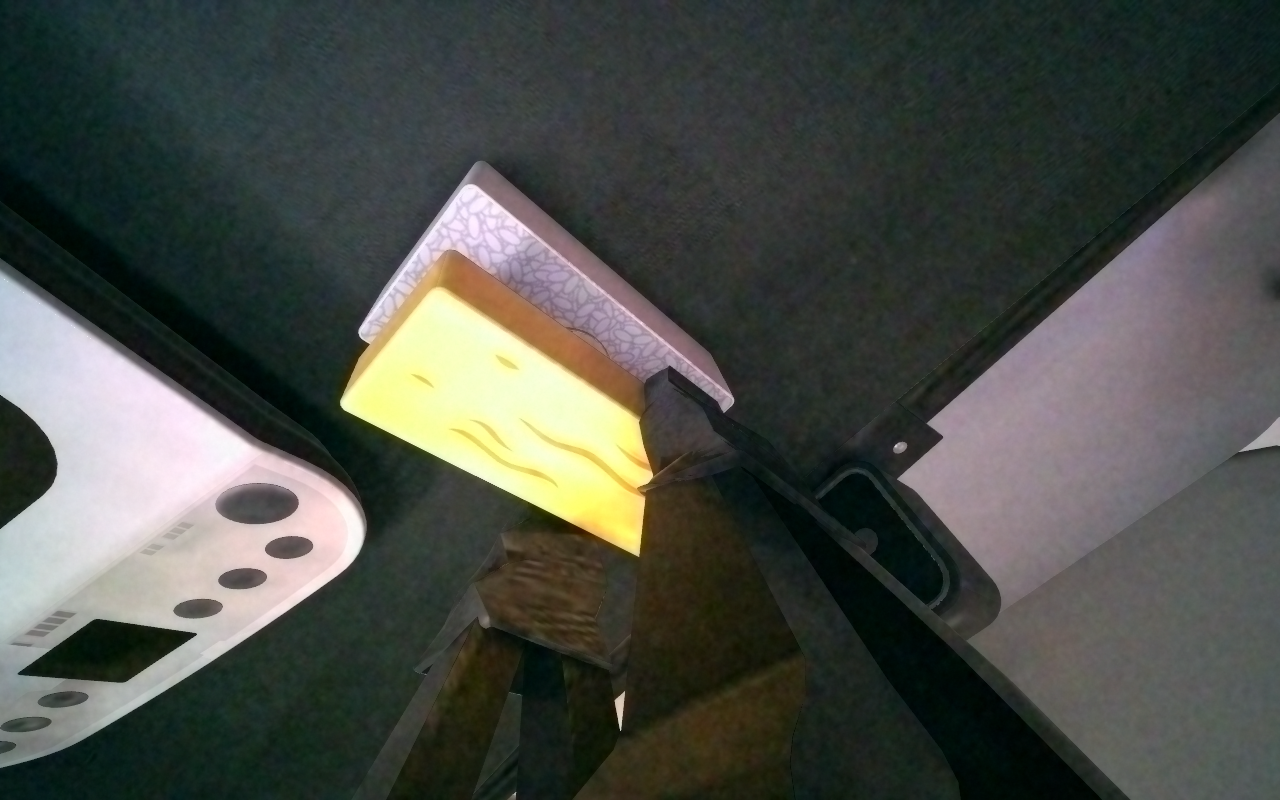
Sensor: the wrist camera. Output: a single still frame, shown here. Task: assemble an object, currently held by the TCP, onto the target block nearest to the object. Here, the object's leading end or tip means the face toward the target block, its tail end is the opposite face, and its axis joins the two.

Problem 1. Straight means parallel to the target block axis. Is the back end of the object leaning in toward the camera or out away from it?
away
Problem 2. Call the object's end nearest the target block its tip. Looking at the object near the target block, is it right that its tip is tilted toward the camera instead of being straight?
Yes
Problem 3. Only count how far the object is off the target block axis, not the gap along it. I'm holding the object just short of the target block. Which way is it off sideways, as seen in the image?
Right.
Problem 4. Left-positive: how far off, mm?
-5.8 mm
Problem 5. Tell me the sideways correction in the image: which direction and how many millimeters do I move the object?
Left, 5.8 mm
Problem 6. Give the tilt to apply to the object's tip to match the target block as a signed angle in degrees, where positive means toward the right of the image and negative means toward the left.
-4.5°
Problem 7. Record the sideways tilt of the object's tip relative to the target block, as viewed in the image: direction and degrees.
Right, 4.5°
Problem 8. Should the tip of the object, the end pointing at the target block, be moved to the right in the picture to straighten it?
No
